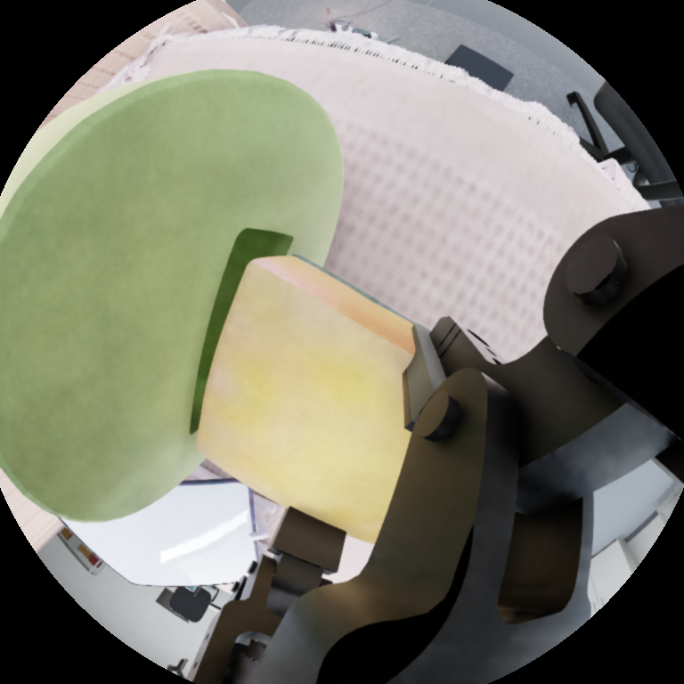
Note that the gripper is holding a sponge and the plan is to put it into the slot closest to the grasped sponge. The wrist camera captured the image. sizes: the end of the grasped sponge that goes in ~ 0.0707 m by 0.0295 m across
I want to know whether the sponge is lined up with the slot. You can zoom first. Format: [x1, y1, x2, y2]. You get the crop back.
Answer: [110, 110, 510, 510]
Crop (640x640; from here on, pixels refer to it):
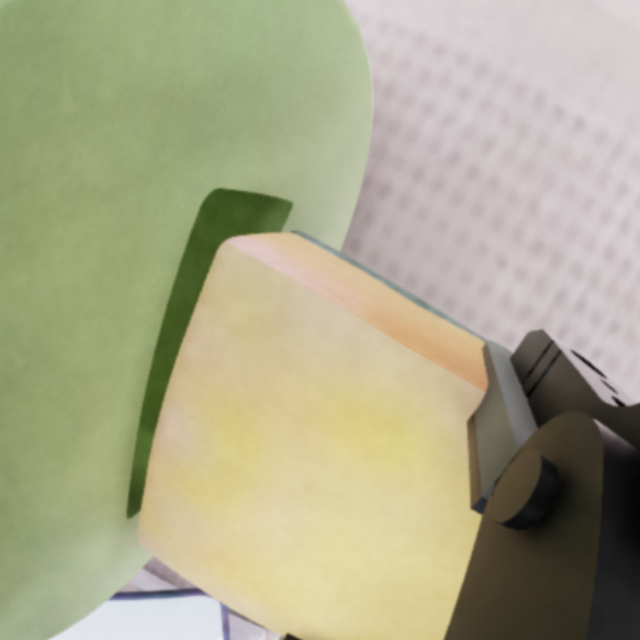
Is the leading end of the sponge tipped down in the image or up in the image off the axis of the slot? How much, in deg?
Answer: 0°
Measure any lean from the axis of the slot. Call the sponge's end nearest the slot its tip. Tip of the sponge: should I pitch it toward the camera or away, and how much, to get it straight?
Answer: Away, 3°
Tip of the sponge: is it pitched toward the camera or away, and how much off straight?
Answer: Toward, 3°
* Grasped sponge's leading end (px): (195, 398)
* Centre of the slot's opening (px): (194, 370)
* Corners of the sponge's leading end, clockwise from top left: (213, 231), (296, 227), (193, 474), (128, 542)
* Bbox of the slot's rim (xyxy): [124, 185, 295, 524]
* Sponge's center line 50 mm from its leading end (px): (420, 533)
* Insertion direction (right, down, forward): [-0.87, -0.50, 0.04]
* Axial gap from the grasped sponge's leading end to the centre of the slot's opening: 3.2 mm
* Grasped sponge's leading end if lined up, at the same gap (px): (206, 379)
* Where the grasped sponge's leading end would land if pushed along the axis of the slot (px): (183, 389)
